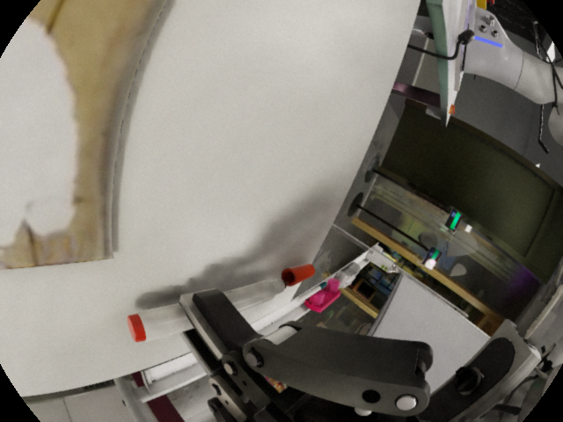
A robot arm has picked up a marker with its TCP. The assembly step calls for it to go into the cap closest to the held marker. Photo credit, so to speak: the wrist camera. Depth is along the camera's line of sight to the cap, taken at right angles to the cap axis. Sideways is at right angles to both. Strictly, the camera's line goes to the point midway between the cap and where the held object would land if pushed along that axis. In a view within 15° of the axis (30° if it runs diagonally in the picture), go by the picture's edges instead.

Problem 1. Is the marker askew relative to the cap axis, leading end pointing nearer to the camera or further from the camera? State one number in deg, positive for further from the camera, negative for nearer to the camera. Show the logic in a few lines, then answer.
If it were straight, the marker would be seen about 37° from end-on
It's seen about 38° from end-on
Its back end leans 38 - 37 = 1° further from the camera, so its leading end points nearer to the camera
So: -1

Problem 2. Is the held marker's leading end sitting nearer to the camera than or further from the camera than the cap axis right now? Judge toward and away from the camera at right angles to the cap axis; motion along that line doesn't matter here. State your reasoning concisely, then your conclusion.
Leading end at [288, 282], cap at [288, 277]
Gap along the axis ≈ 8.2 mm
Pushed straight in, it lands at [293, 280]
Its miss has a component of 4.0 px nearer to the camera
Scale that way ≈ 0.94 px/mm
Offset = 4.0 / 0.94 = 4.3 mm
So: nearer

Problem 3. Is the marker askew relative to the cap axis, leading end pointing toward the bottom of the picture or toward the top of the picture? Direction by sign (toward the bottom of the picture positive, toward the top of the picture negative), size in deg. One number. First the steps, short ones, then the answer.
Leading end at [288, 282]
50 mm back along its center line: [244, 298]
If it were straight, that would be at [244, 297]
The difference has a component of 0.7 px toward the bottom of the picture
At about 1.51 px/mm, that's 0.7 / 1.51 = 0.5 mm
Its back end leans asin(0.5 / 50) = 1° that way, so its leading end points toward the top of the picture
So: -1

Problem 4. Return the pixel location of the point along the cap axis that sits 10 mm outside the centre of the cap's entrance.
[281, 279]
